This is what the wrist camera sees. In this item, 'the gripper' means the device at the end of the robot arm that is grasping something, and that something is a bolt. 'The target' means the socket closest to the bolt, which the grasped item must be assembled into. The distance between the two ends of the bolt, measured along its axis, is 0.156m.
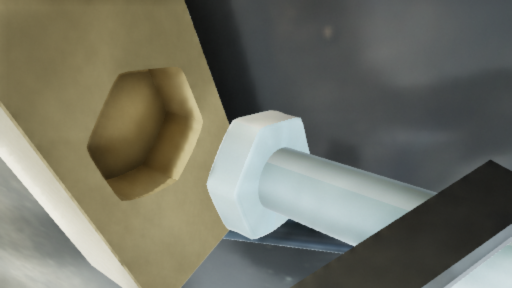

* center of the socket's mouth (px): (151, 133)
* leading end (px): (245, 166)
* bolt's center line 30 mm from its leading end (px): (336, 199)
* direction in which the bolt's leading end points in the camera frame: [-0.76, -0.24, 0.60]
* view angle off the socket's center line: 41°
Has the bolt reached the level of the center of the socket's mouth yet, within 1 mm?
no
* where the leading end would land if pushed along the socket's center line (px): (187, 145)
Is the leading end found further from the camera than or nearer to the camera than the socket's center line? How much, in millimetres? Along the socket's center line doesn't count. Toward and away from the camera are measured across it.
further, 15.7 mm
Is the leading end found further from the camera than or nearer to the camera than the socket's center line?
further
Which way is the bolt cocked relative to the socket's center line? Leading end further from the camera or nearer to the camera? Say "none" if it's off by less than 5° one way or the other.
none
